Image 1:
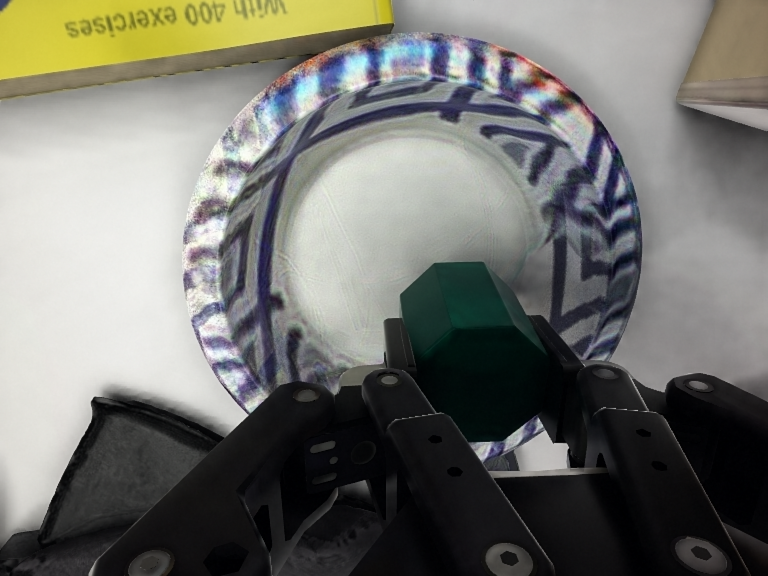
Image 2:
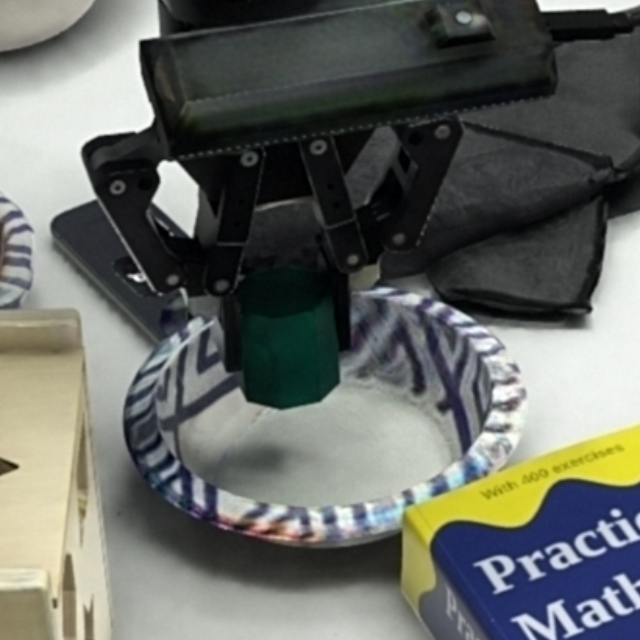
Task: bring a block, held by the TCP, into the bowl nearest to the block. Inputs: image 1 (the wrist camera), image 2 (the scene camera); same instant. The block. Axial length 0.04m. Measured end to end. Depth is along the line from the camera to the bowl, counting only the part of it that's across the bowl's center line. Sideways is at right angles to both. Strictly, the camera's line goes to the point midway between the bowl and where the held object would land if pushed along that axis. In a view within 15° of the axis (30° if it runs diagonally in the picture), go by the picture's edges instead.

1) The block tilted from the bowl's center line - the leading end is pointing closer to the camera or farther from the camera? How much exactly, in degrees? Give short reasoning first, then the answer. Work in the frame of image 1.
If it were straight, the block would be seen about 23° from end-on
It's seen about 31° from end-on
Its rear end leans 31 - 23 = 8° farther from the camera, so its leading end points closer to the camera
Final answer: Closer, 8°
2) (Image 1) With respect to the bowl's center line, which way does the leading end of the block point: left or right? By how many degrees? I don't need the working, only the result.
Right, 4°
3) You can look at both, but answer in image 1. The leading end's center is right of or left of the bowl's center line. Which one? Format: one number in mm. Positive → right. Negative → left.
7.4
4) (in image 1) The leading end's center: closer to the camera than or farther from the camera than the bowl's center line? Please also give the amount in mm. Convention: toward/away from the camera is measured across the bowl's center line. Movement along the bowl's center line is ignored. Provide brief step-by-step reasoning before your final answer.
Image 1: leading end at (455, 313), bowl at (419, 287)
Image 2: leading end at (288, 383), bowl at (324, 396)
Let g be the gap along the axis, d the offset away from image 1's camera, and s the offset to the right in image 1
s ≈ 7.4 mm
In image 1 it looks 11.9 mm out along the axis: 0.33 g + 0.94 d - 0.06 s = 11.9
In image 2 it looks 5.9 mm out along the axis: 0.78 g + 0.51 d - 0.38 s = 5.9
Solving: g = 3.4 mm, d = 12.0 mm
Final answer: Farther, 12.0 mm
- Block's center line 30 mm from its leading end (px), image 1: (473, 366)
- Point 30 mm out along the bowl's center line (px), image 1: (432, 321)
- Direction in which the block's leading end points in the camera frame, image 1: [-0.05, -0.45, 0.89]
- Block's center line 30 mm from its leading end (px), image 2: (282, 314)
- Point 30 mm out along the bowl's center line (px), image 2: (320, 334)
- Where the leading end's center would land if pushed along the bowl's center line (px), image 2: (289, 390)
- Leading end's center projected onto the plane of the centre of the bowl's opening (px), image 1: (453, 309)
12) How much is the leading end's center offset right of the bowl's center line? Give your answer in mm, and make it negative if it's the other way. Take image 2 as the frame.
-13.0
